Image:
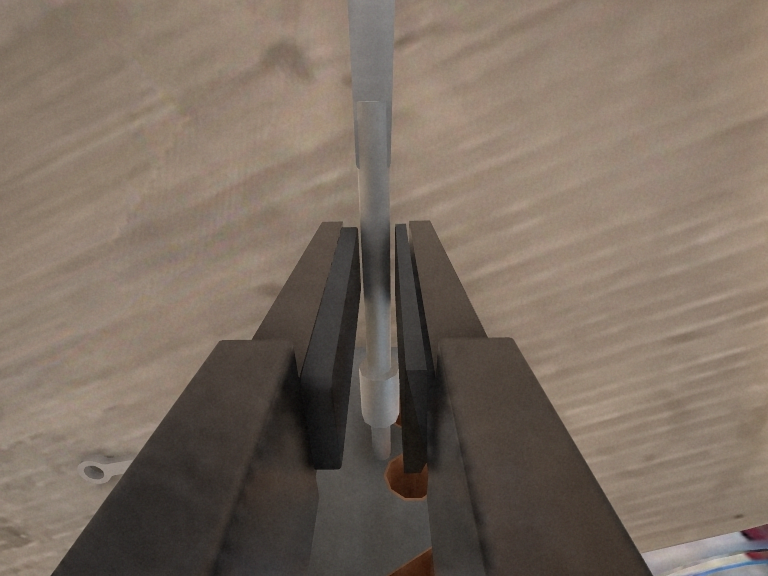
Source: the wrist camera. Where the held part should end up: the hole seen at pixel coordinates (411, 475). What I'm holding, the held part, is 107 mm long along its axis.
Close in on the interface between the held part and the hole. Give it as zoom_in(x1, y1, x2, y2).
zoom_in(280, 340, 500, 560)
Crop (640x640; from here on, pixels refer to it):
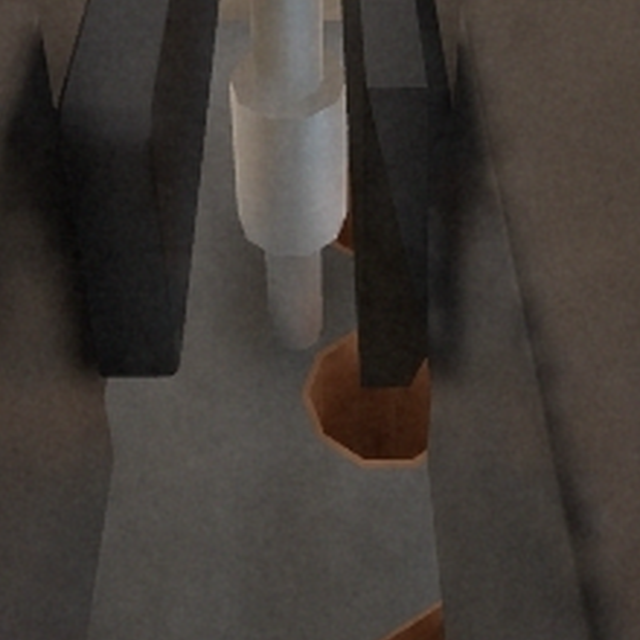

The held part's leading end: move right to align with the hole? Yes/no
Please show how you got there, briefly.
Leading end at (295, 327), hole at (383, 393)
Gap along the axis ≈ 1.4 mm
Pushed straight in, it lands at (295, 338)
Its miss has a component of 88.1 px left
Scale that way ≈ 11.15 px/mm
Offset = 88.1 / 11.15 = 7.9 mm
=> Yes

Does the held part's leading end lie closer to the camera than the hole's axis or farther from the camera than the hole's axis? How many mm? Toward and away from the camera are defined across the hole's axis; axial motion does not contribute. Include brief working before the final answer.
Leading end at (295, 327), hole at (383, 393)
Gap along the axis ≈ 1.4 mm
Pushed straight in, it lands at (295, 338)
Its miss has a component of 52.6 px farther from the camera
Scale that way ≈ 9.4 px/mm
Offset = 52.6 / 9.4 = 5.6 mm
=> Farther, 5.6 mm

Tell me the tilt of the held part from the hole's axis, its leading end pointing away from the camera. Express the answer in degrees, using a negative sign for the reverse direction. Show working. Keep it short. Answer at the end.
If it were straight, the held part would be seen about 42° from end-on
It's seen about 36° from end-on
Its rear end leans 42 - 36 = 6° closer to the camera, so its leading end points farther from the camera
=> 6

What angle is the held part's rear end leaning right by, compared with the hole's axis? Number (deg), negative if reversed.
0

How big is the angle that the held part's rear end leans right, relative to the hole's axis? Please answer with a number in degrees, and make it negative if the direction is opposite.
0
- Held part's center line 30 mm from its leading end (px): (289, 79)
